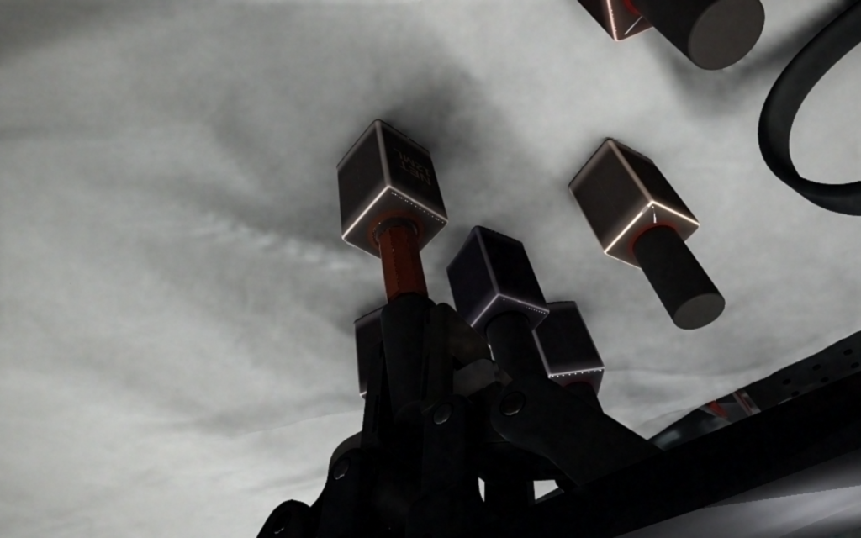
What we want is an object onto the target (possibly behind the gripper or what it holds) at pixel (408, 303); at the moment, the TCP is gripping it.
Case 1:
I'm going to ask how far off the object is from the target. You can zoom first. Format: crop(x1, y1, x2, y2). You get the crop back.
crop(340, 260, 480, 400)
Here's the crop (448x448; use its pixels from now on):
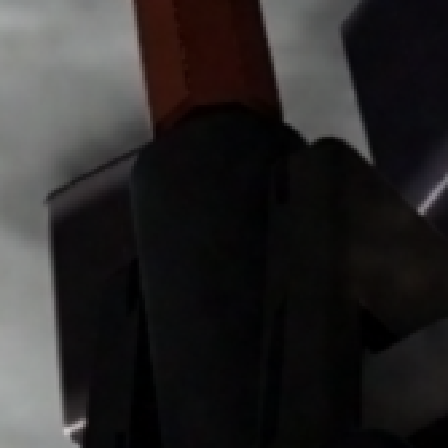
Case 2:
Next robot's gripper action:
Swing the object's tail end 3° to the near side, pivoting on its leading end. Move the object 2.9 mm to the near side. Then slide it straight on.
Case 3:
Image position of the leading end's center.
[221, 172]
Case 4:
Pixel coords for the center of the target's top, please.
[218, 138]
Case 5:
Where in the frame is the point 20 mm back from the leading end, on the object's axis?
[252, 351]
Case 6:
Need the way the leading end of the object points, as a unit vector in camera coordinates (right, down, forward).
[-0.15, -0.70, 0.70]
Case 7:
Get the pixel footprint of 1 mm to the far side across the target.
7.7
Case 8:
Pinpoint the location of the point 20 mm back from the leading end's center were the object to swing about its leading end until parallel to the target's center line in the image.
[251, 344]
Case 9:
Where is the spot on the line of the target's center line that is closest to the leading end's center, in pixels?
[219, 149]
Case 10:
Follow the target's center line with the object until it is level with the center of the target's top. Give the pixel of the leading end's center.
[219, 161]
